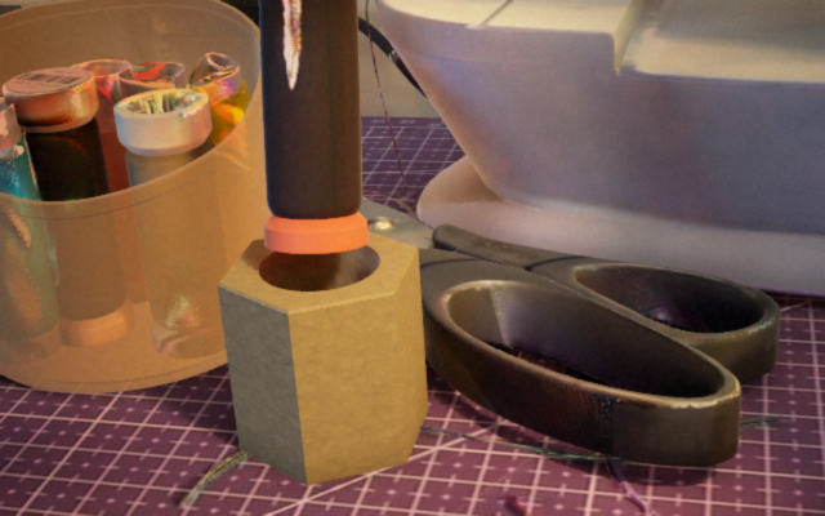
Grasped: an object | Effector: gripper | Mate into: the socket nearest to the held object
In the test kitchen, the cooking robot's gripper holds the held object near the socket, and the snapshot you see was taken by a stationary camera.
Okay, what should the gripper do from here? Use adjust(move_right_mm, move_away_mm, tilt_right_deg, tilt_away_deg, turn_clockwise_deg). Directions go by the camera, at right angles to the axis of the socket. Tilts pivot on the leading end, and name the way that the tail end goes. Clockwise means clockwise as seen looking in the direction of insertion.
adjust(0.2, -0.4, -4, -13, 0)
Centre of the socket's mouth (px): (319, 264)
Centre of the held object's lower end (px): (316, 244)
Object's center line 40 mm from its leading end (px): (308, 21)
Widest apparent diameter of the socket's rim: 122 px
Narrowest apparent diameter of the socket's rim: 51 px
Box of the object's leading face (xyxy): [264, 235, 367, 254]
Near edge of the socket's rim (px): (322, 290)
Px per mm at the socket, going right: 5.5
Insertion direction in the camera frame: [0.06, 0.91, 0.42]
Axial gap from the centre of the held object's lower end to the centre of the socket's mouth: 3.8 mm
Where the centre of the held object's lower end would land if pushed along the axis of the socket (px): (318, 263)
